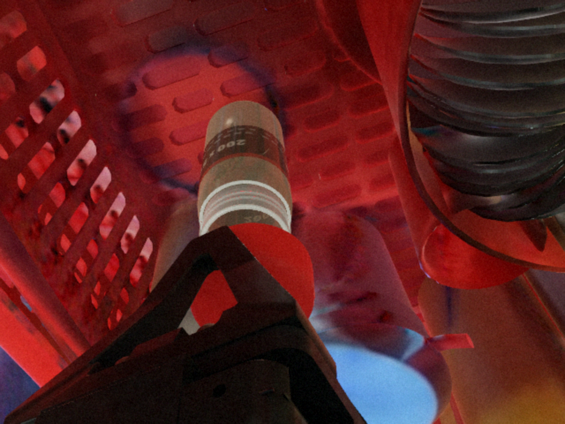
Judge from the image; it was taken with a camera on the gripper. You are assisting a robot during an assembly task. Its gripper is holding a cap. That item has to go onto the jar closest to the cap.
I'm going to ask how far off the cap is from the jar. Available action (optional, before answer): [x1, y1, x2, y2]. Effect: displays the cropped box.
[150, 170, 360, 380]
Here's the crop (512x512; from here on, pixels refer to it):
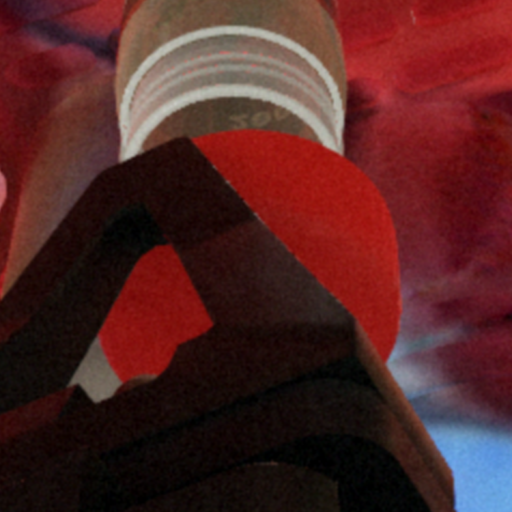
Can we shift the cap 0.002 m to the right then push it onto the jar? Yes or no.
No. That move goes the wrong way. Shift the cap 0.002 m to the left. Then guide it straight on.
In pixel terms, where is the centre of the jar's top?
(232, 180)
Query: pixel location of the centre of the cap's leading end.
(249, 250)
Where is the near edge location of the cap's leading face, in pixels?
(247, 128)
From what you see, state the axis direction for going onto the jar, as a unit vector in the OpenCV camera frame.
[-0.06, -0.55, 0.84]
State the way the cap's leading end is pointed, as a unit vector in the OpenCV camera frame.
[-0.04, -0.55, 0.84]
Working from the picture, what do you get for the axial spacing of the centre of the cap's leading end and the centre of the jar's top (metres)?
0.017
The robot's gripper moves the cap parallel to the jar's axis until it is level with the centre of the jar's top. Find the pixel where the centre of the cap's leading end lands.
(247, 179)
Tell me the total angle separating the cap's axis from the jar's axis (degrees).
1
